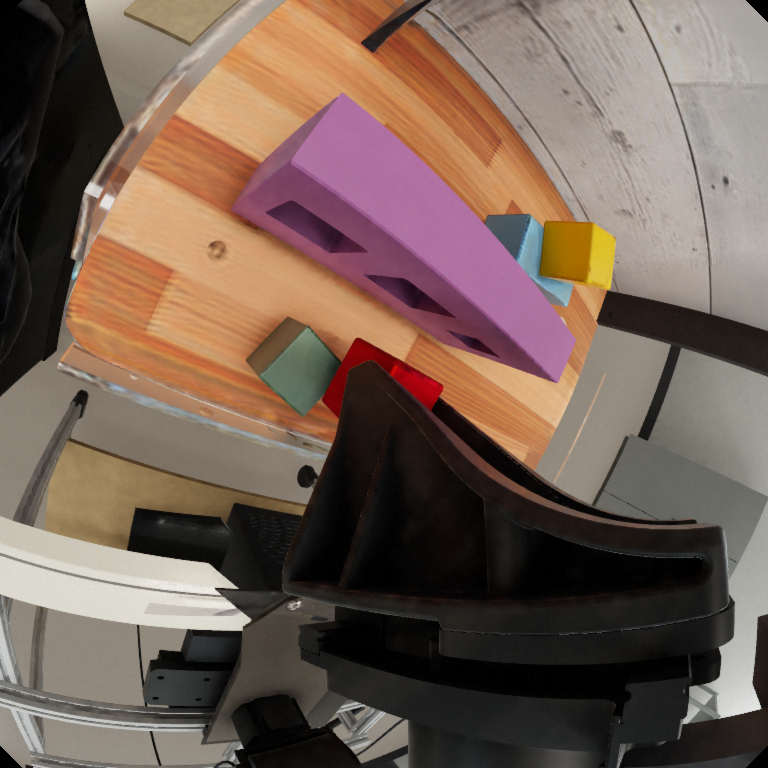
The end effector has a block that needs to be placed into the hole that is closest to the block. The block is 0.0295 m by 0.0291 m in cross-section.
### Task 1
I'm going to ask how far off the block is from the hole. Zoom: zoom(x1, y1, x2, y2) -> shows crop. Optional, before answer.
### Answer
zoom(310, 220, 530, 440)
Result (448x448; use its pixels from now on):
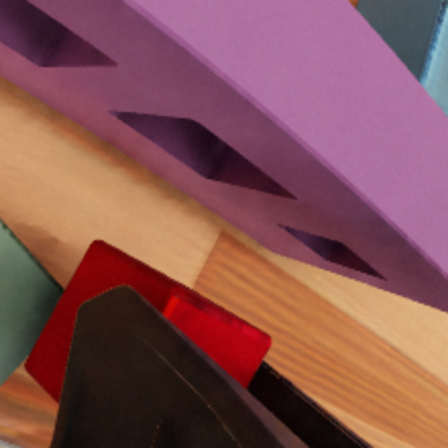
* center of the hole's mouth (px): (200, 153)
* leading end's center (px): (184, 286)
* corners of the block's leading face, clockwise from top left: (92, 234), (189, 287), (278, 339), (179, 284)
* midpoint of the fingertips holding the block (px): (160, 321)
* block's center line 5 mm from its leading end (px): (172, 309)
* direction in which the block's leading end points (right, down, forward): [0.49, -0.87, -0.09]
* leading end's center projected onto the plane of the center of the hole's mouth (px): (244, 168)

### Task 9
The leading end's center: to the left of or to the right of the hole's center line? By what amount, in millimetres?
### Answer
9.2 mm right

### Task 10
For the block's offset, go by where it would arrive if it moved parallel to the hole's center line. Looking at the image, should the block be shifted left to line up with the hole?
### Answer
Yes

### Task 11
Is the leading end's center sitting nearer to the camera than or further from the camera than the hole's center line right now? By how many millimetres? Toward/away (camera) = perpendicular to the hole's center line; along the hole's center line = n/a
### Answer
6.0 mm nearer

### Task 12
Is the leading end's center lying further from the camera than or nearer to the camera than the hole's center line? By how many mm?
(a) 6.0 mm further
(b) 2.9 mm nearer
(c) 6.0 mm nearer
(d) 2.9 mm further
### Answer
c

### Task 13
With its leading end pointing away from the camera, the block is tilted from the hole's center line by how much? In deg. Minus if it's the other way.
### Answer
-4

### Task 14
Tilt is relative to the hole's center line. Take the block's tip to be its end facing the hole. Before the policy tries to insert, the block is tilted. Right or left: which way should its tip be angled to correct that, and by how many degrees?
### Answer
Left, 2 degrees

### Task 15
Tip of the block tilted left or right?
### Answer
Right
